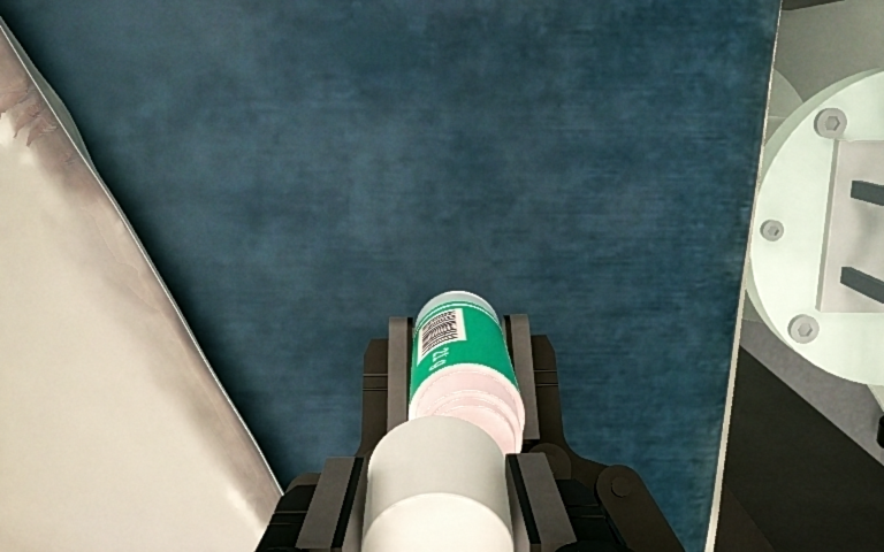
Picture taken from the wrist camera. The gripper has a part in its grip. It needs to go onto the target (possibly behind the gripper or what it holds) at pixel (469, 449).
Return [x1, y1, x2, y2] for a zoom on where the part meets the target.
[290, 292, 550, 552]
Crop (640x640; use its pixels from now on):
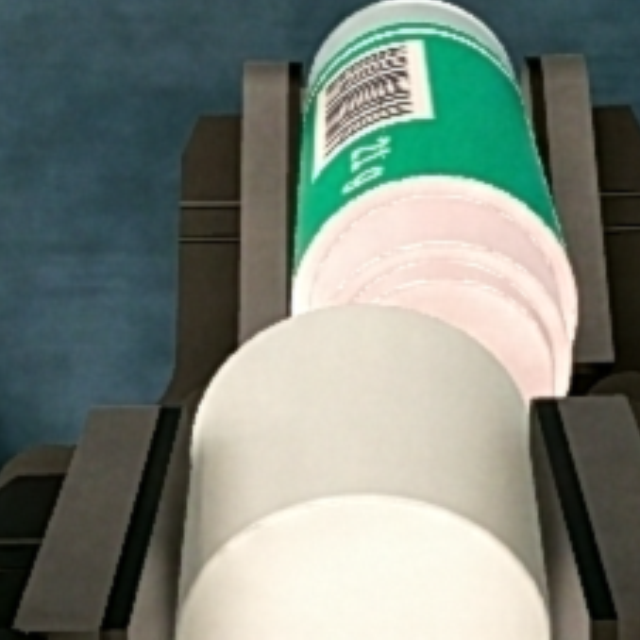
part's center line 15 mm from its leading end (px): (363, 573)
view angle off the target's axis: 24°
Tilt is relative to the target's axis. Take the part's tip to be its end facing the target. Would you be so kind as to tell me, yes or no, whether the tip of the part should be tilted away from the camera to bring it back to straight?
Yes
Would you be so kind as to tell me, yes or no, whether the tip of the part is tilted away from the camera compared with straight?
No
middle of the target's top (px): (442, 386)
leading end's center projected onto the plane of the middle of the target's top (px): (360, 381)
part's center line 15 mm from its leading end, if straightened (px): (366, 544)
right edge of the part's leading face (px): (533, 438)
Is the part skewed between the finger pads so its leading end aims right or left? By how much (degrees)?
0°
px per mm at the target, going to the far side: 11.2
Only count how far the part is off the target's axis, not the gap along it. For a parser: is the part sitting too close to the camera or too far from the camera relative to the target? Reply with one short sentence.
It is too close to the camera.
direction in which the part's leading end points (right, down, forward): [-0.01, -0.37, 0.93]
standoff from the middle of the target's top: 12.8 mm
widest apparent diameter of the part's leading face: 342 px
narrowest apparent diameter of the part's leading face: 288 px
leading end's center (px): (362, 450)
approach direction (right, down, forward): [-0.02, -0.22, 0.98]
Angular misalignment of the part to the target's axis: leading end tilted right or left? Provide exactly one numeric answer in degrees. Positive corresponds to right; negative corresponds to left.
+1
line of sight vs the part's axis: 34°
